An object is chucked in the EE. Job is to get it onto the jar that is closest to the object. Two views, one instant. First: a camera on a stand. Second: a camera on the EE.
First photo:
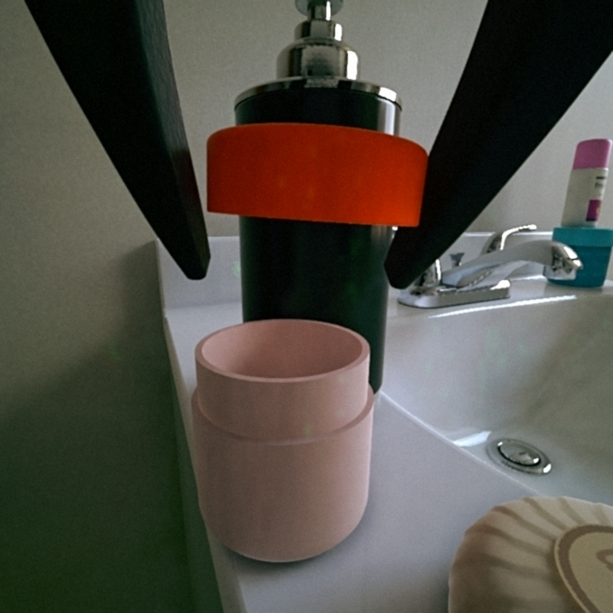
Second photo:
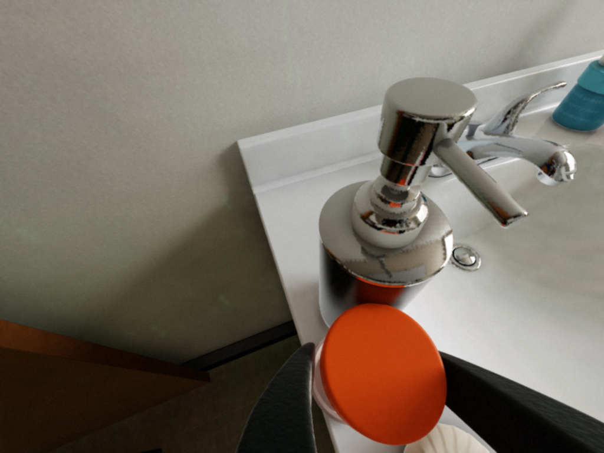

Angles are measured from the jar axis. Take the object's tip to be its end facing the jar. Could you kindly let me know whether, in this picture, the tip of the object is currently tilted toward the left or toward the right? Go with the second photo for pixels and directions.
The tip is tilted toward the left.
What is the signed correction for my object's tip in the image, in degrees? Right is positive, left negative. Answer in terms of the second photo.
3°
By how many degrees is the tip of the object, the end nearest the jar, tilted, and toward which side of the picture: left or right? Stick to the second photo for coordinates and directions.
3° to the left
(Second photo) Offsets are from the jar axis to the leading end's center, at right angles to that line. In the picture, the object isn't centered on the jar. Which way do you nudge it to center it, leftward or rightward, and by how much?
Leftward, 8.1 mm
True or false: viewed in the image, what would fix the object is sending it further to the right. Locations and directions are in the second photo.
False
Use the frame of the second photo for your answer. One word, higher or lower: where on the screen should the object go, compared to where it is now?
higher
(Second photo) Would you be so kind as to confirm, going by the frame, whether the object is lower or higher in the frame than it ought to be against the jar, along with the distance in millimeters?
Lower, 1.2 mm
